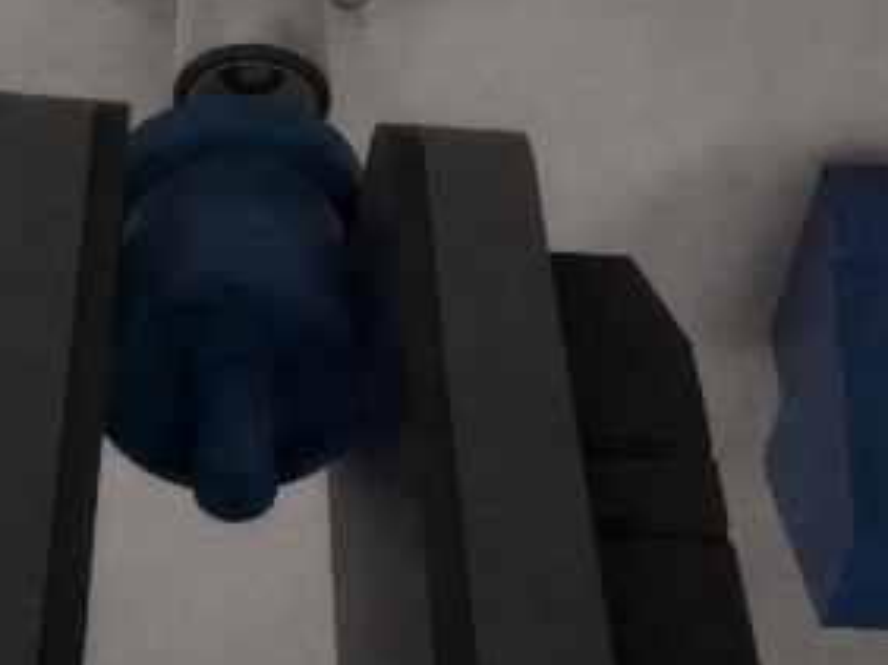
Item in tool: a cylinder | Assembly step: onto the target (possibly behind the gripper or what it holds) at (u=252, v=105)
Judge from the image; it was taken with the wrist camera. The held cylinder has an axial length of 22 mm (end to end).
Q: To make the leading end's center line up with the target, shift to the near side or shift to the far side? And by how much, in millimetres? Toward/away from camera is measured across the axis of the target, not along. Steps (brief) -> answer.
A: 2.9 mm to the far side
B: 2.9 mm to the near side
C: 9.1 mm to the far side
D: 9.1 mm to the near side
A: Leading end at [231, 201], target at [252, 105]
Gap along the axis ≈ 4.2 mm
Pushed straight on, it lands at [233, 141]
Its miss has a component of 36.7 px to the far side
Scale that way ≈ 12.68 px/mm
Offset = 36.7 / 12.68 = 2.9 mm
Answer: B
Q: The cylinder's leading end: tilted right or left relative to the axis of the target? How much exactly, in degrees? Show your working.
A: Leading end at [231, 201]
20 mm back along its center line: [235, 461]
If it were straight, that would be at [221, 534]
The difference has a component of 12.6 px right
At about 22.05 px/mm, that's 12.6 / 22.05 = 0.6 mm
Its back end leans asin(0.6 / 20) = 2° that way, so its leading end points left
Answer: left, 2°
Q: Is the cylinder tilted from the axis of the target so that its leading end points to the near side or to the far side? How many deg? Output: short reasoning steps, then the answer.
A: Leading end at [231, 201]
20 mm back along its center line: [235, 461]
If it were straight, that would be at [221, 534]
The difference has a component of 61.0 px to the near side
At about 12.43 px/mm, that's 61.0 / 12.43 = 4.9 mm
Its back end leans asin(4.9 / 20) = 14° that way, so its leading end points to the far side
Answer: far side, 14°
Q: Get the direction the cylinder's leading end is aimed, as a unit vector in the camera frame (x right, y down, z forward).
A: [-0.04, -0.48, 0.88]
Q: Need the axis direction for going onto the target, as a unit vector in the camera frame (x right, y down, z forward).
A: [0.00, -0.68, 0.73]
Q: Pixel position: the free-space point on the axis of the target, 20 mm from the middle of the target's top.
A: [245, 421]
